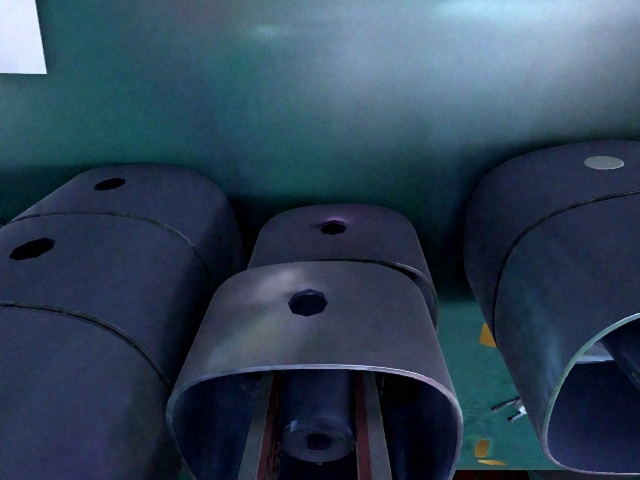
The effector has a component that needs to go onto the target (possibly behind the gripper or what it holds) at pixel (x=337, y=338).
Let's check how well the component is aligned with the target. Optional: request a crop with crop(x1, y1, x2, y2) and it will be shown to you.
crop(120, 90, 510, 480)
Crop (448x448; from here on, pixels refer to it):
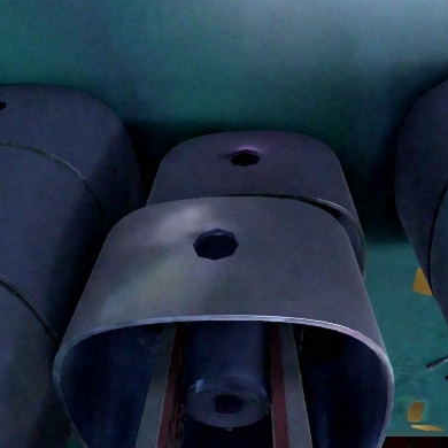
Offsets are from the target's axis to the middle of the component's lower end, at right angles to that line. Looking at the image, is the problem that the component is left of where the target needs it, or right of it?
It's left of it.
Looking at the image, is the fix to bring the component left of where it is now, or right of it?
The fix is to bring it right.
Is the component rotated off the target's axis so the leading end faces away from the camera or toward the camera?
away
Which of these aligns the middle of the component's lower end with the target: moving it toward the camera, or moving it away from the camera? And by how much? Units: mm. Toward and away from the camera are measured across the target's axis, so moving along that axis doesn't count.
away, 5.6 mm
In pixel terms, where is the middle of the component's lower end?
(230, 293)
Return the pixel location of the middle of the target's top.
(250, 285)
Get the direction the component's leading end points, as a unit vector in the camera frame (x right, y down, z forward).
[0.03, -0.53, 0.84]
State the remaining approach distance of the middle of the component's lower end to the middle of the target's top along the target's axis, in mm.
8.5 mm
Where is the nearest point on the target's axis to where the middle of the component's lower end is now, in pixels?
(250, 304)
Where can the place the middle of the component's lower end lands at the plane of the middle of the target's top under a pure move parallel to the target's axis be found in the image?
(231, 274)
